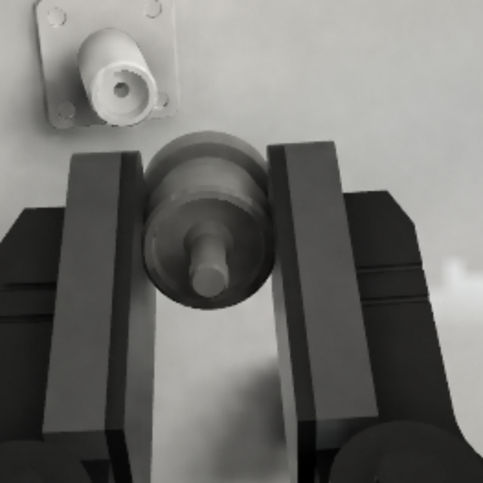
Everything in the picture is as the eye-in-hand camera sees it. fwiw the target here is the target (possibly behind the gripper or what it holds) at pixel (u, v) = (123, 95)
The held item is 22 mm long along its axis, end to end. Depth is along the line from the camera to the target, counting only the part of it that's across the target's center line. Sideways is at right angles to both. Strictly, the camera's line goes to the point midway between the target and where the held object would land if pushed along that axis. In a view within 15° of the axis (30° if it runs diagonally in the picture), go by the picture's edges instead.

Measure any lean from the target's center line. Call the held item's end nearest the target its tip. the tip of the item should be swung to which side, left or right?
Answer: left
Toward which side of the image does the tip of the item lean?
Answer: Right
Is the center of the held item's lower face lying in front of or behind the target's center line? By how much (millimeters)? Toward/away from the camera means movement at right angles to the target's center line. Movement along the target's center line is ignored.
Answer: 7.1 mm behind
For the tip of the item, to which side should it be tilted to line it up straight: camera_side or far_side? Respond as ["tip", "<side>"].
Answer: ["tip", "camera_side"]
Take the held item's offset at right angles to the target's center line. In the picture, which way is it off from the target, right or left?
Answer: right
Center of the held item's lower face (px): [208, 193]
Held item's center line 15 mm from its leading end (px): [208, 250]
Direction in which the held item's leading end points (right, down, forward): [-0.03, -0.45, 0.89]
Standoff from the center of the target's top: 20.1 mm
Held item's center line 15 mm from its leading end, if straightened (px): [235, 250]
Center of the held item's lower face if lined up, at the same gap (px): [147, 153]
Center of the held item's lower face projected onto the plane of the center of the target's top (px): [178, 132]
